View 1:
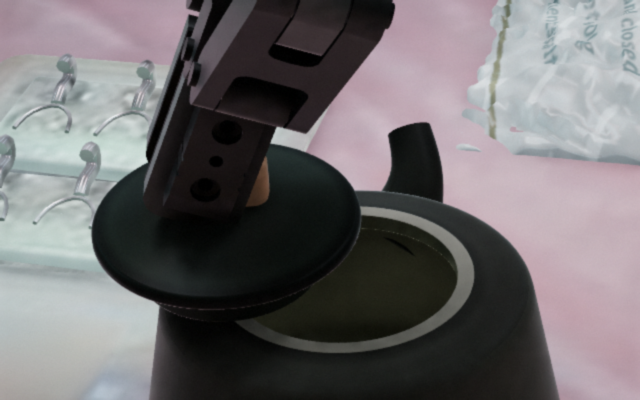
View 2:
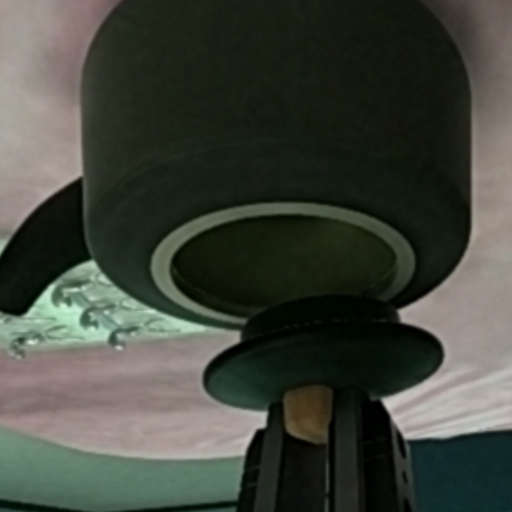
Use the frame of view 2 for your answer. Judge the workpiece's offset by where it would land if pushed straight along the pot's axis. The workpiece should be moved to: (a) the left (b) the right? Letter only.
a
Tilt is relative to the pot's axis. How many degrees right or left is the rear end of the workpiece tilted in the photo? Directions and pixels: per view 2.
3° right.
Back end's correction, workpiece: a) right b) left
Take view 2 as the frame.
b
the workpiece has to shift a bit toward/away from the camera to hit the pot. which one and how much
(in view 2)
toward, 24.6 mm
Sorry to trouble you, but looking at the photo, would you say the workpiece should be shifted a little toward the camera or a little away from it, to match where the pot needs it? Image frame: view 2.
toward
